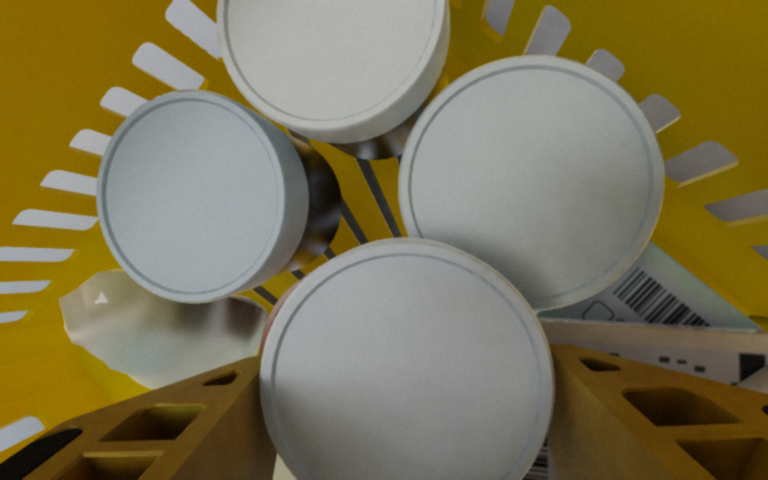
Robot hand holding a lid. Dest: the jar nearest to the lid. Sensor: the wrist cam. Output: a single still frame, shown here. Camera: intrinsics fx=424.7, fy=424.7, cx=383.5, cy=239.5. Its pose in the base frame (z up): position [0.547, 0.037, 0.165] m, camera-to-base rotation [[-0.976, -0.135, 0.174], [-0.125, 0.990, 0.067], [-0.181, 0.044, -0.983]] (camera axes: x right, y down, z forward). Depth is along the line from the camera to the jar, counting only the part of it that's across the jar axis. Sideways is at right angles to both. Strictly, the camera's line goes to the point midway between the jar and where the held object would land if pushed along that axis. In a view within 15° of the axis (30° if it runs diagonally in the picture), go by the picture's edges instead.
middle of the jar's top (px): (352, 364)
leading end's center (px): (404, 362)
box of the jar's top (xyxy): [259, 265, 453, 462]
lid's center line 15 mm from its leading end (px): (404, 389)
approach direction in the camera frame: [0.18, -0.04, 0.98]
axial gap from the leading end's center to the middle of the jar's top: 7.8 mm
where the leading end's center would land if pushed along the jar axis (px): (409, 351)

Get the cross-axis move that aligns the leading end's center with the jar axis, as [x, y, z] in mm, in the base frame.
[13.1, 5.6, 0.0]

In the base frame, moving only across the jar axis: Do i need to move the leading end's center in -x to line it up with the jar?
no

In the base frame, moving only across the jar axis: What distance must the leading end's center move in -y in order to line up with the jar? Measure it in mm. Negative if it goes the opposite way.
-5.6

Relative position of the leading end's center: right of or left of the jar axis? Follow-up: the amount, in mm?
right, 9.9 mm

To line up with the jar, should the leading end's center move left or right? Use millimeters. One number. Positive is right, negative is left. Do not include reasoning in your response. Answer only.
-9.9

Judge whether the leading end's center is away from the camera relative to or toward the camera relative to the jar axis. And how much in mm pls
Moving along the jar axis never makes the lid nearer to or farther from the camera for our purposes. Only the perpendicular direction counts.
toward, 10.2 mm

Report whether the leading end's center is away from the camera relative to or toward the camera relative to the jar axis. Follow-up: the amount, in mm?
toward, 10.2 mm

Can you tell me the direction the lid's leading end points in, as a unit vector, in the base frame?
[0.13, 0.02, -0.99]

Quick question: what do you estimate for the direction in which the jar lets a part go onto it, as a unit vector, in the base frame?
[0.00, 0.00, -1.00]

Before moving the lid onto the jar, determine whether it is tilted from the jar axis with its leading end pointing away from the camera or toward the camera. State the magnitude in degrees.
away, 4°

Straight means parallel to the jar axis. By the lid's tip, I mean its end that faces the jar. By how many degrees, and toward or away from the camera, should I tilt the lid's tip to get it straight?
4 degrees, toward the camera.

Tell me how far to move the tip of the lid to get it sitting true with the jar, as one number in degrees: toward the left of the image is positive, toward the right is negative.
-6°

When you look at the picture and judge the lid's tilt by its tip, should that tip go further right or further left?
The tip should go further right.
